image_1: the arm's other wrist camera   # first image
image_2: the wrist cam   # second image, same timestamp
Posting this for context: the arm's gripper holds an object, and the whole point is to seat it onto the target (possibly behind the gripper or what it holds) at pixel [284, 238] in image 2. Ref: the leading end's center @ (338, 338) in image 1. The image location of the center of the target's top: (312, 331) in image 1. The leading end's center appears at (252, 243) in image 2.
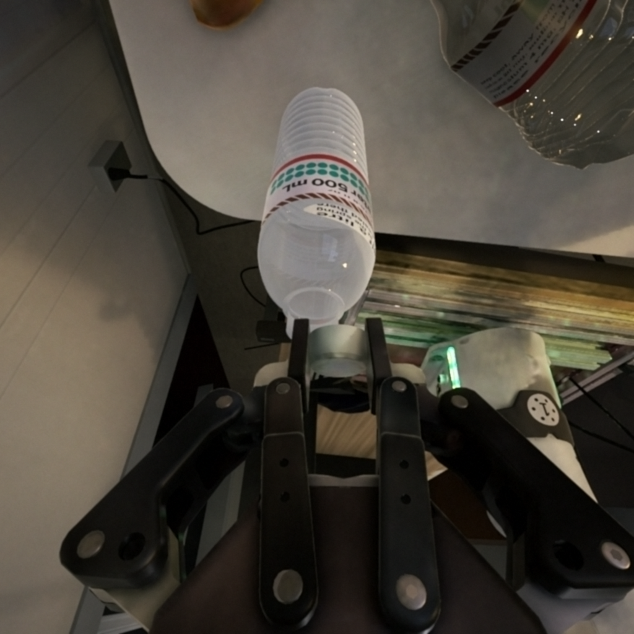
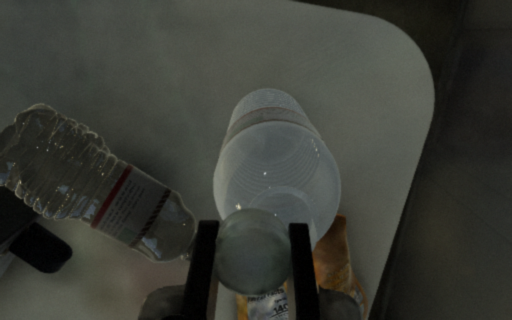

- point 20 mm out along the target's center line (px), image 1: (310, 370)
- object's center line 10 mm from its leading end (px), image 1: (338, 358)
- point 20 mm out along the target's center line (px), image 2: (289, 270)
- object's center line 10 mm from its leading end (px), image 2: (252, 255)
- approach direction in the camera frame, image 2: [0.00, -0.31, 0.95]
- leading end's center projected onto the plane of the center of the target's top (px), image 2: (252, 238)
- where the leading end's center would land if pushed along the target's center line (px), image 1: (338, 331)

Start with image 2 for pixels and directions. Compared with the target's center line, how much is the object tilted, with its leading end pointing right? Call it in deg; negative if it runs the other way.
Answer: -1

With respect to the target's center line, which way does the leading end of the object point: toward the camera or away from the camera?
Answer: away

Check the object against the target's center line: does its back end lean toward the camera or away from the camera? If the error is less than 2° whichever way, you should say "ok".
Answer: toward
